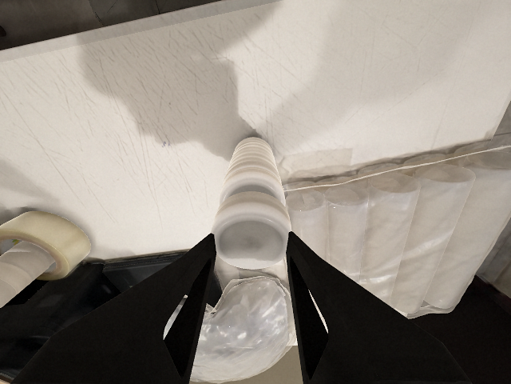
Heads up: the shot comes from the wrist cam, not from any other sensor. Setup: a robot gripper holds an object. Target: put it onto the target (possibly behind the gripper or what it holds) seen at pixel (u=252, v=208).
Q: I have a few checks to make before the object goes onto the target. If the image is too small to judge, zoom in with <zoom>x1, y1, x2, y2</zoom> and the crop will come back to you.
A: <zoom>180, 140, 320, 280</zoom>
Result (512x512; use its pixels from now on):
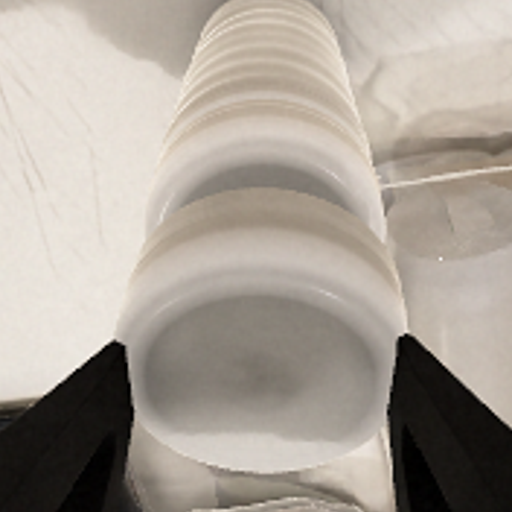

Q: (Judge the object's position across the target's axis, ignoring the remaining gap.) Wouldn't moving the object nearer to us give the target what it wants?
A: Yes

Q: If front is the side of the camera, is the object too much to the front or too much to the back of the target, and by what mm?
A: Too much to the back, 4.7 mm.

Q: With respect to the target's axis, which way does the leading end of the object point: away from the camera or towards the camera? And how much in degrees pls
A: 2.2° towards

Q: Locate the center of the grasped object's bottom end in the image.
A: [264, 303]

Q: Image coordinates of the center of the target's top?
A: [264, 248]

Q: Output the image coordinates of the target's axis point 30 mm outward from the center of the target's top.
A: [261, 348]

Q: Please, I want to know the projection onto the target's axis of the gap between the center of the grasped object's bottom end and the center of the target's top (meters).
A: 0.0123

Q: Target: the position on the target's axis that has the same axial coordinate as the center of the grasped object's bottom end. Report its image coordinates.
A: [263, 284]

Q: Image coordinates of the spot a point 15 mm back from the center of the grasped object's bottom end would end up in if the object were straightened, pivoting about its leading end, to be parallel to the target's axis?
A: [263, 357]

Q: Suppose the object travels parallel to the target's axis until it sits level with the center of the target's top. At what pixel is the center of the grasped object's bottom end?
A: [265, 267]

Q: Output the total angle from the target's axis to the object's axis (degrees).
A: 2.6
